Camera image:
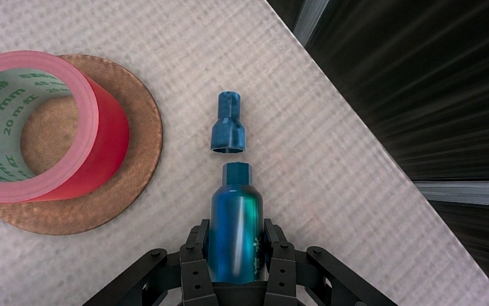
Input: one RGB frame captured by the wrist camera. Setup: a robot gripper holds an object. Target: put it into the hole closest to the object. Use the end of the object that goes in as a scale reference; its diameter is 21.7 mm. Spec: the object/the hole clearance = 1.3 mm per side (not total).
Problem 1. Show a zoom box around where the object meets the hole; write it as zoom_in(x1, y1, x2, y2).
zoom_in(140, 110, 310, 280)
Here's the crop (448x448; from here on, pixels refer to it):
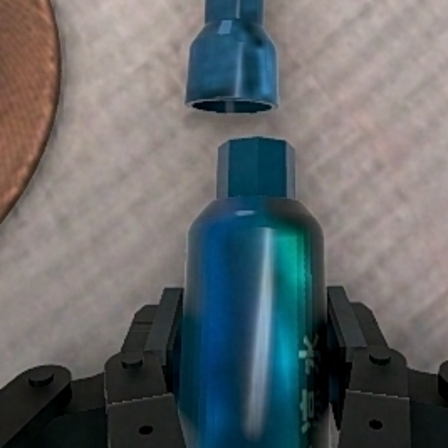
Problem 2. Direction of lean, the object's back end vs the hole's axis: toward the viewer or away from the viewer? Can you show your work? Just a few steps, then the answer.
If it were straight, the object would be seen about 85° from end-on
It's seen about 73° from end-on
Its back end leans 85 - 73 = 12° toward the viewer, so its leading end points away from the viewer
Answer: Toward
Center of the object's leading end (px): (256, 148)
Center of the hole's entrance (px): (232, 106)
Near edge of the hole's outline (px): (231, 99)
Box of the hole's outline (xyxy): [192, 99, 272, 112]
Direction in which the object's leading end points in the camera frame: [0.00, -0.94, 0.34]
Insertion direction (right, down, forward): [0.01, -0.99, 0.15]
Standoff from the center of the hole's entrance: 12.5 mm
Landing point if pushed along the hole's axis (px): (257, 107)
